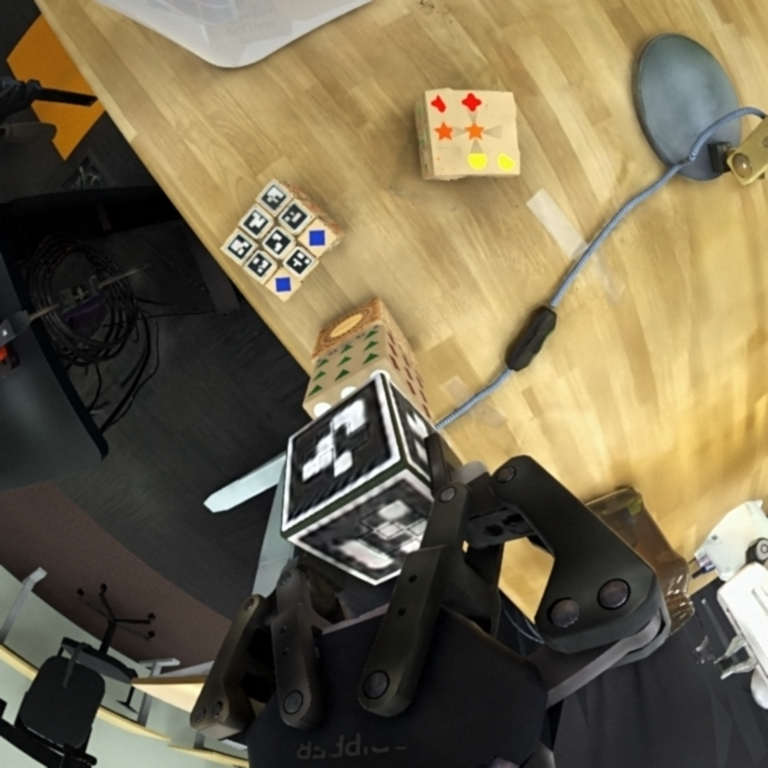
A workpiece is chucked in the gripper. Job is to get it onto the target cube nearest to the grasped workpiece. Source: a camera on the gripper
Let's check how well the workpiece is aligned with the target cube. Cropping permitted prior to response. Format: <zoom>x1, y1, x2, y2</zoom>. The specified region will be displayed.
<zoom>250, 230, 630, 610</zoom>
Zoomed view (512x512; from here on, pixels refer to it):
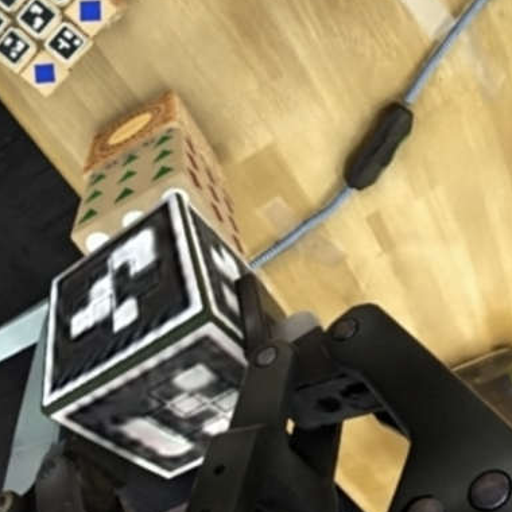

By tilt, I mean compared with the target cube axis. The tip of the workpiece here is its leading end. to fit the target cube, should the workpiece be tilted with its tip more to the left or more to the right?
right

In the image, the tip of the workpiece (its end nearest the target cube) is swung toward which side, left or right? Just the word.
left

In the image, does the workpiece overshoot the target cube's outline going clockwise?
No.

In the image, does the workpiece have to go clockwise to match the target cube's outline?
Yes.

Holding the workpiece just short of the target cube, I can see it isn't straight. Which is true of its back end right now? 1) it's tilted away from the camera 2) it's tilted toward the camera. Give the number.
1

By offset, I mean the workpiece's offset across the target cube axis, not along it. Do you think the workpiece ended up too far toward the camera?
Yes

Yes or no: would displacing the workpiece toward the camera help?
No
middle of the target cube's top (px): (161, 256)
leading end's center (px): (160, 283)
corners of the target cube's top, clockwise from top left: (70, 239), (183, 173), (249, 271), (143, 324)
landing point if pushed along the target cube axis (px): (160, 230)
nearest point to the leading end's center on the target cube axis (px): (162, 311)
